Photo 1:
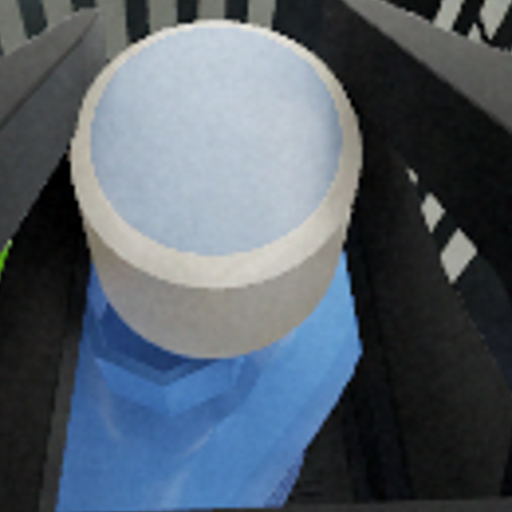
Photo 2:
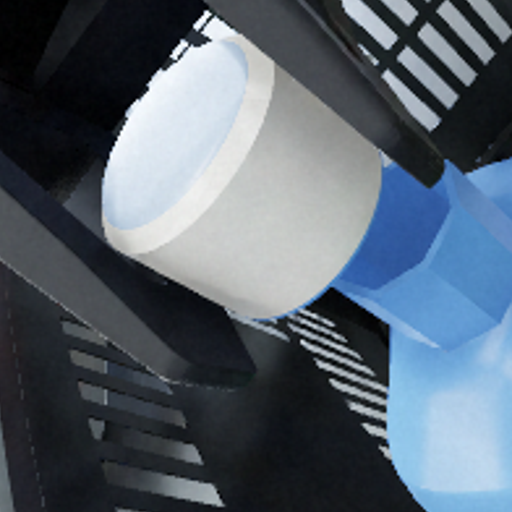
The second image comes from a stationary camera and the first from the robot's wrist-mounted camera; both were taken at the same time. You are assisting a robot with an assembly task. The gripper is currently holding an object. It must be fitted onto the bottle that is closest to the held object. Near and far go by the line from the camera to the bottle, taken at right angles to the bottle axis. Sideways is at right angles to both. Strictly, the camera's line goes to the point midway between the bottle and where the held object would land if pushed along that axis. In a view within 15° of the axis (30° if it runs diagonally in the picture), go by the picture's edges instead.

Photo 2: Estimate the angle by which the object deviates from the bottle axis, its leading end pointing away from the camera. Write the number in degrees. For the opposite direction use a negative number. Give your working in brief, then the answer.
If it were straight, the object would be seen about 58° from end-on
It's seen about 54° from end-on
Its tail end leans 58 - 54 = 4° towards the camera, so its leading end points away from the camera
Answer: 4
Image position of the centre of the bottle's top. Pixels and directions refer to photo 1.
(166, 279)
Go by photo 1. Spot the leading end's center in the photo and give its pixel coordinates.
(216, 223)
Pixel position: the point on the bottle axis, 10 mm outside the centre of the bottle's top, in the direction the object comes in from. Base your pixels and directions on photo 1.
(162, 252)
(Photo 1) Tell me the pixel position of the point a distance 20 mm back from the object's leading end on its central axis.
(216, 136)
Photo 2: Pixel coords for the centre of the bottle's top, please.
(389, 223)
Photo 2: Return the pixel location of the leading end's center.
(294, 215)
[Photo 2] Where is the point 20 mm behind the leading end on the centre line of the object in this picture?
(179, 137)
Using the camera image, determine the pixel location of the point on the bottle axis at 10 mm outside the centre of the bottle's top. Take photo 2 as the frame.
(342, 186)
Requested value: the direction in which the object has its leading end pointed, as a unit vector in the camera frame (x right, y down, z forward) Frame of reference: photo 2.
[0.64, 0.36, 0.68]
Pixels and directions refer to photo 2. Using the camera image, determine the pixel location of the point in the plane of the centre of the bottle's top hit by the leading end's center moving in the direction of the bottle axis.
(363, 264)
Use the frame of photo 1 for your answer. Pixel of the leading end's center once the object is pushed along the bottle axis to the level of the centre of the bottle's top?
(217, 263)
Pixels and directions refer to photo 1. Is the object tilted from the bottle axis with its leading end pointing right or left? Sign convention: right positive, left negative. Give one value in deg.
-1
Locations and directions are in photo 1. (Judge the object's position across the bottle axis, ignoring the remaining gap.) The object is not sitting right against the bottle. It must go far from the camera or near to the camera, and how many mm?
Near to the camera, by 1.1 mm.
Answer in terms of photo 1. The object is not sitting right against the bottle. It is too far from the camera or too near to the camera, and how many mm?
Too far from the camera, by 1.1 mm.
